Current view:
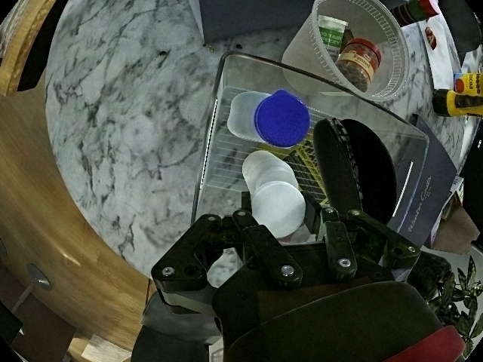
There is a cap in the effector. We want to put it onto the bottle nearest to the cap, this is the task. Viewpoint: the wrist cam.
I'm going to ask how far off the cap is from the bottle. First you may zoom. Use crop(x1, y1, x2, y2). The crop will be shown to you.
crop(220, 160, 330, 270)
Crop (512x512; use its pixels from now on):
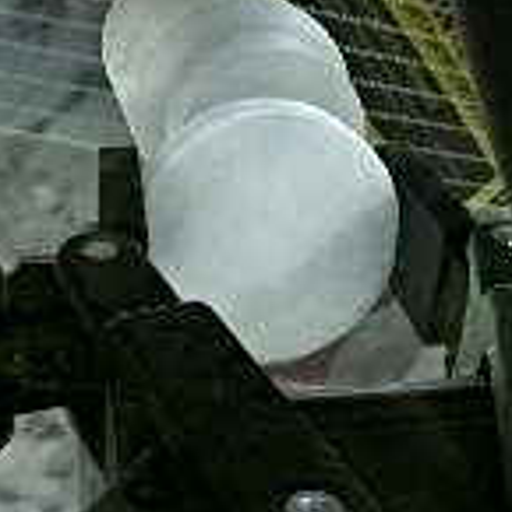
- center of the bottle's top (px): (275, 143)
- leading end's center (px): (259, 222)
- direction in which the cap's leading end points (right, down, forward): [-0.02, -0.20, 0.98]
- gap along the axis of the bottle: 28.5 mm
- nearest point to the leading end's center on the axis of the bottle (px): (319, 196)
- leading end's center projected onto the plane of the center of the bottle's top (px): (222, 165)
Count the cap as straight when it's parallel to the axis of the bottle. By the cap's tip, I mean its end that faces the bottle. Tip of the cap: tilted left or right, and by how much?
Right by 5°
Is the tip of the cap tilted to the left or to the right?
The tip is tilted to the right.
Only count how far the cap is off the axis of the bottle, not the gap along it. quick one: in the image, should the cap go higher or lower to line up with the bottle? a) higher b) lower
a
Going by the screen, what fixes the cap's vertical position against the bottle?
Bring it higher
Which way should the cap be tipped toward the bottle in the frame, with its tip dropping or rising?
rising
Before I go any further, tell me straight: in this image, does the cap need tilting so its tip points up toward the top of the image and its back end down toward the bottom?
Yes
